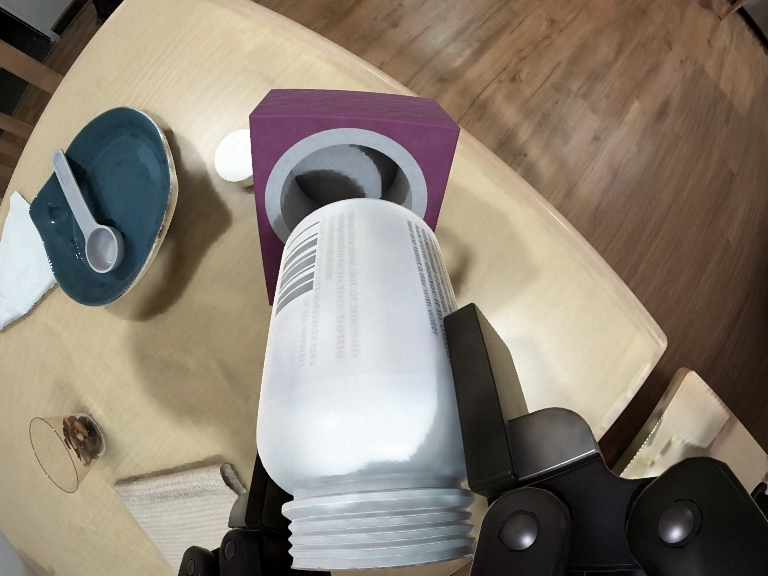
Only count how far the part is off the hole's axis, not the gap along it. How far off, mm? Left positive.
-4.3 mm
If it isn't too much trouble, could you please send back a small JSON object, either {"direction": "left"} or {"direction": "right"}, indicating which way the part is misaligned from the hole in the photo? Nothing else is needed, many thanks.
{"direction": "right"}
